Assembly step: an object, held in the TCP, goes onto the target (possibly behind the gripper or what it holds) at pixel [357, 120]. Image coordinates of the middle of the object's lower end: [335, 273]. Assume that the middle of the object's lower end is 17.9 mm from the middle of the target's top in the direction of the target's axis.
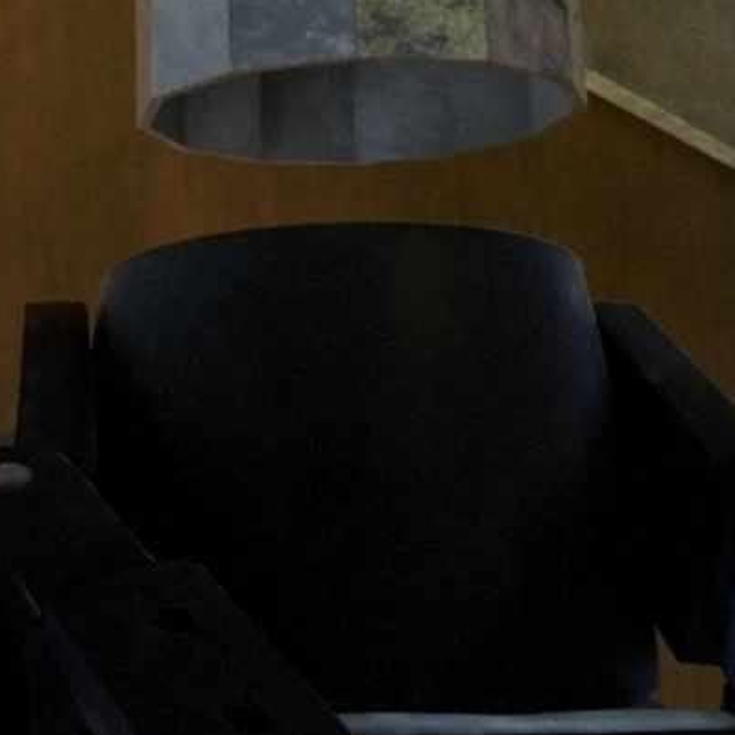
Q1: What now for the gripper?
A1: Tilt the object's back end 3° farther from the camera, pivoting on its leading end. Move the object 3 mm right and 4 mm farther from the camera. Then guide it straight on.
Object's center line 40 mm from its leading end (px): [356, 662]
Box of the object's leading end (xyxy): [102, 218, 580, 313]
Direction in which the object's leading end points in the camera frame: [-0.01, -0.96, 0.28]
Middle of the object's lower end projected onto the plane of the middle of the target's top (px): [328, 113]
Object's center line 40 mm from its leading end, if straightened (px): [353, 660]
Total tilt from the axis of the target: 3°
